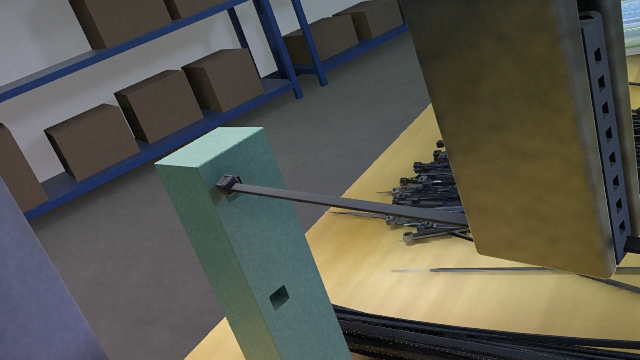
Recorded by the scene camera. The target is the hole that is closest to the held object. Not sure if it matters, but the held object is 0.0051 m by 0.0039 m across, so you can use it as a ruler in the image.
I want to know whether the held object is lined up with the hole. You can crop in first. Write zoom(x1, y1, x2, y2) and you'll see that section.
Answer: zoom(180, 130, 280, 230)
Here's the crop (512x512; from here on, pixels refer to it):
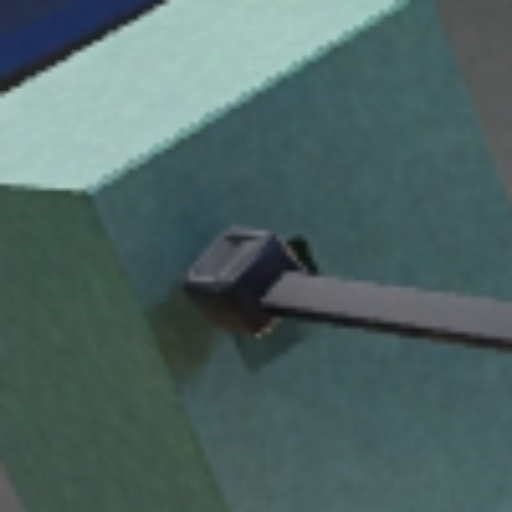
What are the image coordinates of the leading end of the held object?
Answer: (218, 277)
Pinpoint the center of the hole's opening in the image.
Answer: (275, 303)
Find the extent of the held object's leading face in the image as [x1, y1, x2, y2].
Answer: [171, 222, 265, 331]
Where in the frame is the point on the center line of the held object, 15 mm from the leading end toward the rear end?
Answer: (370, 298)
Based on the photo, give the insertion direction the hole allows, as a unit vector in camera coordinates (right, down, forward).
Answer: [-0.68, -0.06, 0.73]
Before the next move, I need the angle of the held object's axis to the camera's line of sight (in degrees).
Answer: 33
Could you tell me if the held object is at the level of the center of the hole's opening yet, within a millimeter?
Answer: Yes
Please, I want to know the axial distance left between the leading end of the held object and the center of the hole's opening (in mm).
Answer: 0
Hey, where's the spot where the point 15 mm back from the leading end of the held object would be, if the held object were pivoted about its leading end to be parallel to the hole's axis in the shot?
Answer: (373, 295)
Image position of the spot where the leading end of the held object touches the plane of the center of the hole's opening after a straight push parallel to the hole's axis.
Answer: (214, 276)
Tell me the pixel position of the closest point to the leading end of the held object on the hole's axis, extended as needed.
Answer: (280, 304)
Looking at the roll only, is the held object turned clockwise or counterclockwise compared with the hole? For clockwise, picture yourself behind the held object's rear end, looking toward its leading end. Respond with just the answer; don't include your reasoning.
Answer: Counterclockwise
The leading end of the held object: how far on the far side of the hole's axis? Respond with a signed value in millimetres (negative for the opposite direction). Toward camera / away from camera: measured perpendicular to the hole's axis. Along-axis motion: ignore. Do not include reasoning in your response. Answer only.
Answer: -5
